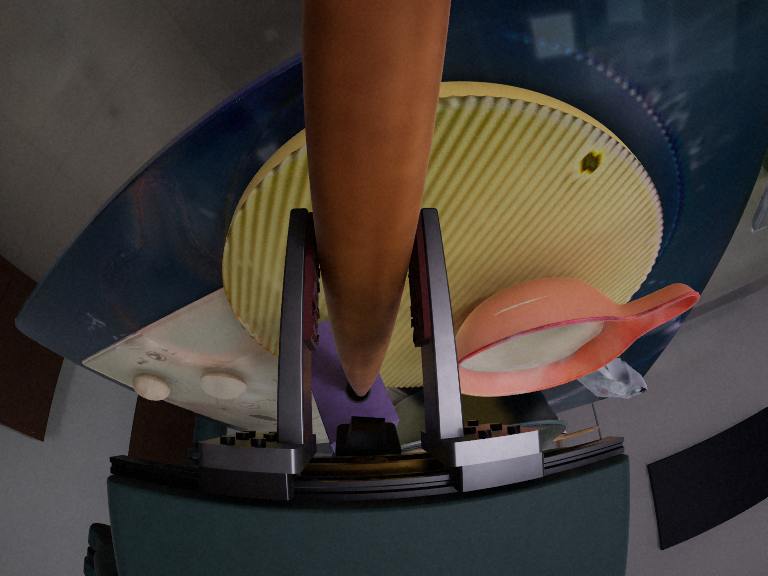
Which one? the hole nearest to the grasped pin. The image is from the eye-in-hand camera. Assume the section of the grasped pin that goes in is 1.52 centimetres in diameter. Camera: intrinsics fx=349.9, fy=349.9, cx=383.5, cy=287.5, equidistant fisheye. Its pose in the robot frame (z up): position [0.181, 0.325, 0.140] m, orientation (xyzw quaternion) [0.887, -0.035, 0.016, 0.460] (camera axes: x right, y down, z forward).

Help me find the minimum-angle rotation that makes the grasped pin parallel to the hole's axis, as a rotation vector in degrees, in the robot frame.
[-4, 0, 0]
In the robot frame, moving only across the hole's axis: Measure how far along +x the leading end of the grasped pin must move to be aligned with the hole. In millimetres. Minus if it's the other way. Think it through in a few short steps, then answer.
Move right ≈ -2.3 mm, along [0.99, -0.10, 0.02]
Move farther from the camera ≈ 1.0 mm, along [0.02, 0.00, -1.00]
x: -2.3 × 0.99 + 1.0 × 0.02 = -2.3 mm
=> -2.3
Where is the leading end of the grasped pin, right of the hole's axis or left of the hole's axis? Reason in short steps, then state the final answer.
Leading end at (361, 391), hole at (357, 390)
Gap along the axis ≈ 0.7 mm
Pushed straight in, it lands at (361, 391)
Its miss has a component of 3.1 px right
Scale that way ≈ 1.31 px/mm
Offset = 3.1 / 1.31 = 2.4 mm
=> Right
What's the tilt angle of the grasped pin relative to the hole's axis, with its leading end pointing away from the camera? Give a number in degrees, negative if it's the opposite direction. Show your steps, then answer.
If it were straight, the grasped pin would be seen about 18° from end-on
It's seen about 14° from end-on
Its tail end leans 18 - 14 = 4° closer to the camera, so its leading end points farther from the camera
=> 4
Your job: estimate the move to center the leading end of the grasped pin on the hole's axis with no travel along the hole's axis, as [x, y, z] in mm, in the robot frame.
[-2.3, 0.2, -1.0]
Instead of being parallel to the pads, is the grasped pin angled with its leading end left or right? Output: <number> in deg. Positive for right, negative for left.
0
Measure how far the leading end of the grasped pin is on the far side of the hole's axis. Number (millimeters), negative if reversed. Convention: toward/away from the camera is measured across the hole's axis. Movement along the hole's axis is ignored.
-1.0
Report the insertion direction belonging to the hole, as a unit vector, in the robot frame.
[-0.10, -0.99, 0.00]
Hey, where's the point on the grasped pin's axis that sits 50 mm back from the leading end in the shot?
(361, 372)
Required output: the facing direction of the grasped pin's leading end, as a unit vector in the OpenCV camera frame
[-0.07, 0.51, 0.85]
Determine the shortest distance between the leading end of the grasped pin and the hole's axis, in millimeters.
2.5 mm
